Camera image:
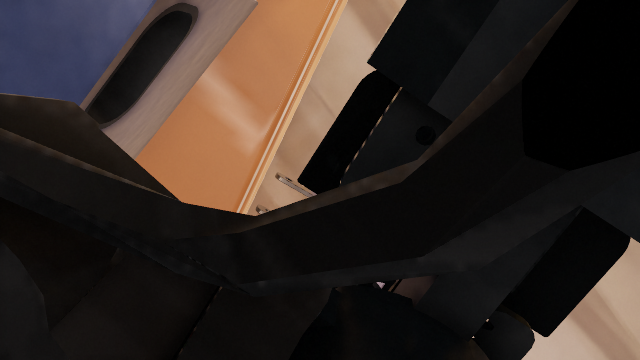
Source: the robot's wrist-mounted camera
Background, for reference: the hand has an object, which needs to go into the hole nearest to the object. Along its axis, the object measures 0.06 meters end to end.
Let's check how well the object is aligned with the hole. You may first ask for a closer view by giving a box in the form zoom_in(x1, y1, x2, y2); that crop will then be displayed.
zoom_in(10, 0, 360, 350)
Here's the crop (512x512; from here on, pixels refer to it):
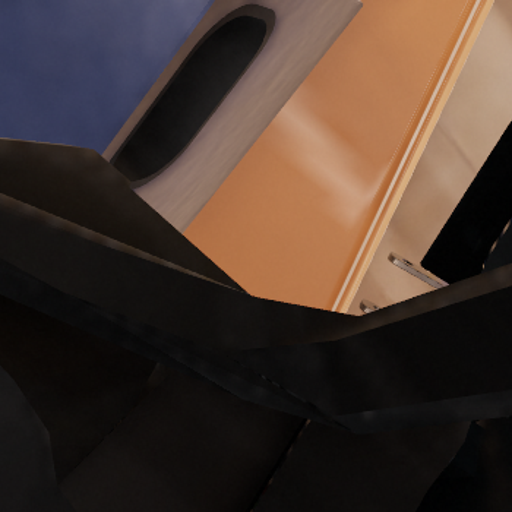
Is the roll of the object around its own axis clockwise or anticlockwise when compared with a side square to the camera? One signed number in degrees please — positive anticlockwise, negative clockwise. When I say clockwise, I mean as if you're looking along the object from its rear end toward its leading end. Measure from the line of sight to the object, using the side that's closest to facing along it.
11
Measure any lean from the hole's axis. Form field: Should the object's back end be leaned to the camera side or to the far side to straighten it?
The back end should be leaned 6° to the camera side.
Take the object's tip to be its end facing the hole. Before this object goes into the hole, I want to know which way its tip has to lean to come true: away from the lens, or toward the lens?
Away from the lens
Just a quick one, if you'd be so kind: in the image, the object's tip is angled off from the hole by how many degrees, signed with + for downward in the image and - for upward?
+12°
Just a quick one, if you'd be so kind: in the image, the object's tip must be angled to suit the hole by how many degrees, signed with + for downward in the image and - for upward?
-12°
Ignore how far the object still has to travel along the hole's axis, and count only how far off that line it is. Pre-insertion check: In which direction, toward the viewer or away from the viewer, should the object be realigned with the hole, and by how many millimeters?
Toward the viewer, 7 mm
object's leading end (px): (374, 279)
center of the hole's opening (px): (191, 102)
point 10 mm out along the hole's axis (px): (227, 134)
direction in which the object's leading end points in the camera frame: [-0.85, -0.49, -0.20]
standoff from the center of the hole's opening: 53 mm
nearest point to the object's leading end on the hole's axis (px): (383, 270)
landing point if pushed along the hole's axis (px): (190, 118)
